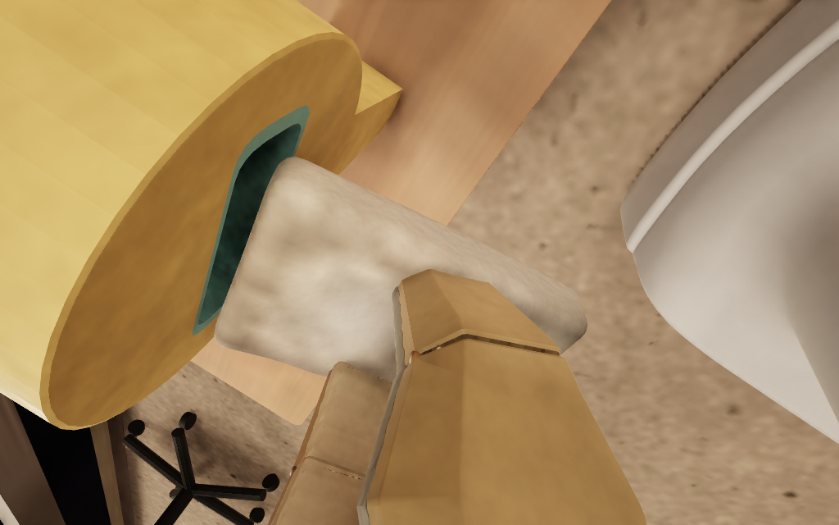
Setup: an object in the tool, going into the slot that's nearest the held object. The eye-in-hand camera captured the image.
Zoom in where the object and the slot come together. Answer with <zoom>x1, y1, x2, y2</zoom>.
<zoom>70, 40, 470, 440</zoom>
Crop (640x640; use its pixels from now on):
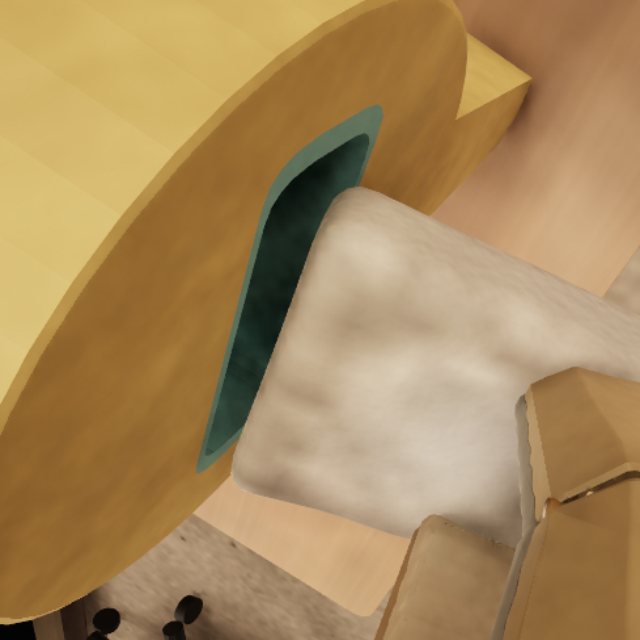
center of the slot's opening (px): (279, 313)
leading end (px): (274, 344)
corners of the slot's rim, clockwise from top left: (275, 185), (379, 121), (281, 388), (198, 469)
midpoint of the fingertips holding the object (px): (539, 417)
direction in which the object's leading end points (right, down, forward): [-0.88, -0.36, -0.32]
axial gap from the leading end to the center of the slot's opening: 3 mm
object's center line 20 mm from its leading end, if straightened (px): (364, 403)
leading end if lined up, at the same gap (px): (291, 321)
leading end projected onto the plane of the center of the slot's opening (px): (262, 335)

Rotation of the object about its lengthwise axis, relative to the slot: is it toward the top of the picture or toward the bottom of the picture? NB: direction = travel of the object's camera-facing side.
up

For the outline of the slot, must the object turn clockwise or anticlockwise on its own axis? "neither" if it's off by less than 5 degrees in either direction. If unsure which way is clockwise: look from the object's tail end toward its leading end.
neither

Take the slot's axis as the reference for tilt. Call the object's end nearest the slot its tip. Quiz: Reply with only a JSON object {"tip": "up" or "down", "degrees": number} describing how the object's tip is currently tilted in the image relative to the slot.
{"tip": "down", "degrees": 14}

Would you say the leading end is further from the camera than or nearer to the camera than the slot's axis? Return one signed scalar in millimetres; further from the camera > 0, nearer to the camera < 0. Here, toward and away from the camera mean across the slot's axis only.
0

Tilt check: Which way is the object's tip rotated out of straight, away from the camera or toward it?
The tip is rotated 13° toward the camera.

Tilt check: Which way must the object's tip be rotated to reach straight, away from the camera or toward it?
The tip must be rotated 13° away from the camera.
